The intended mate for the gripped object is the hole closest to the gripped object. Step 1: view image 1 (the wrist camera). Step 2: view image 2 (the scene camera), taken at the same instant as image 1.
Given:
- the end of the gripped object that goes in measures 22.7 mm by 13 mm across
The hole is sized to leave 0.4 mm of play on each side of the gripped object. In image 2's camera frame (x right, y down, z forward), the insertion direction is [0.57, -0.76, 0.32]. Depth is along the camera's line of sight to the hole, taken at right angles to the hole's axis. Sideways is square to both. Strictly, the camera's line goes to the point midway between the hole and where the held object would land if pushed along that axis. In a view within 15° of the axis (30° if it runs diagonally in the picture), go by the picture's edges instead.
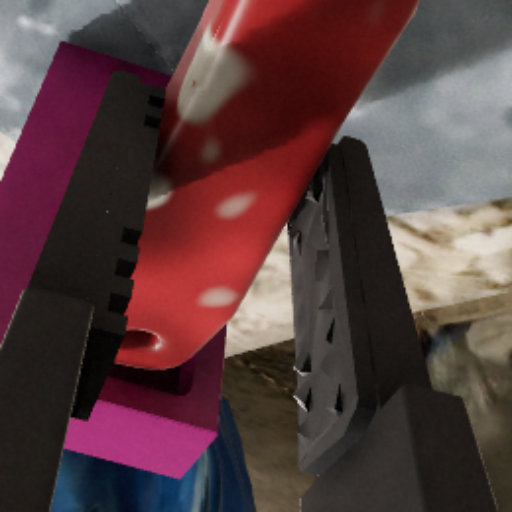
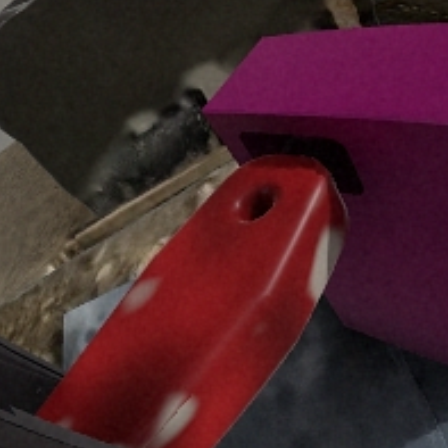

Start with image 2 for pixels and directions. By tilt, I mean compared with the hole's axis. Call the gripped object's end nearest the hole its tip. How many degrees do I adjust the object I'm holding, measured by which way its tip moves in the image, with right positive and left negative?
-2°
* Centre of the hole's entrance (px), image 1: (137, 348)
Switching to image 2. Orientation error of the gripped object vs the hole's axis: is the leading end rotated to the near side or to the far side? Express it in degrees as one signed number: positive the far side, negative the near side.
3
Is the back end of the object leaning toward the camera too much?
Yes
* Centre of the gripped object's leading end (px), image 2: (305, 175)
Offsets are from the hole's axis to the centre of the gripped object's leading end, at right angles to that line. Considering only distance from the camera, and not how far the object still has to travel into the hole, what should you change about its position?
Move it farther from the camera
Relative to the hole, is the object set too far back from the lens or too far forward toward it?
Too far forward toward the lens, 1.3 mm.
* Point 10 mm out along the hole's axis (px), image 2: (271, 205)
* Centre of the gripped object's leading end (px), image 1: (128, 335)
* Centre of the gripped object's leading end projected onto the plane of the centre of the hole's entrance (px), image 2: (311, 166)
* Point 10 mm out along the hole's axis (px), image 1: (151, 323)
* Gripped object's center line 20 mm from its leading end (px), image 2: (242, 266)
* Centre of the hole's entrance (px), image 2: (299, 162)
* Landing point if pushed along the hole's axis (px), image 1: (125, 341)
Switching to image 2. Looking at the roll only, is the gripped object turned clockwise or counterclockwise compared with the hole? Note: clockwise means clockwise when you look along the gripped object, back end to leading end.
Counterclockwise
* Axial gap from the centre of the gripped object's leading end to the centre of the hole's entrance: 2.3 mm
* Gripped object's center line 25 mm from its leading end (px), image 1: (162, 273)
